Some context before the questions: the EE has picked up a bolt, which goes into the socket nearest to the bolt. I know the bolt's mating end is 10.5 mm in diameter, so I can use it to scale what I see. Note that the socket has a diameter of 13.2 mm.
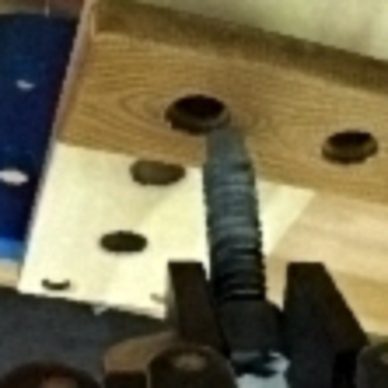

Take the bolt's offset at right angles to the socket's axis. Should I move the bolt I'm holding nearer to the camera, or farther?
I should move it nearer.

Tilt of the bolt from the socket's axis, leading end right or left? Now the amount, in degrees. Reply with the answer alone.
Left, 3°

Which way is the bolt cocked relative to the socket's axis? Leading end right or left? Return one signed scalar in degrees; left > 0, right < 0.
3

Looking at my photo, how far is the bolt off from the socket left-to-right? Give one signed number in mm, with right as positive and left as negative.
+5.7 mm

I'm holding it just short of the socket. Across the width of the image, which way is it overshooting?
To the right.
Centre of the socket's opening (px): (197, 115)
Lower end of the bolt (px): (224, 137)
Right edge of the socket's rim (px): (229, 115)
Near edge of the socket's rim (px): (196, 96)
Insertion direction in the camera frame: [0.08, -0.91, 0.41]
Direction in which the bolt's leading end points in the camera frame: [0.02, -0.90, 0.44]
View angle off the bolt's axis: 55°
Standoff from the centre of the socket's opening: 1.9 mm
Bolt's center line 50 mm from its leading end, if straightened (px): (228, 359)
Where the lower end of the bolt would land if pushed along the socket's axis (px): (224, 129)
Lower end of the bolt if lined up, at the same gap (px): (197, 123)
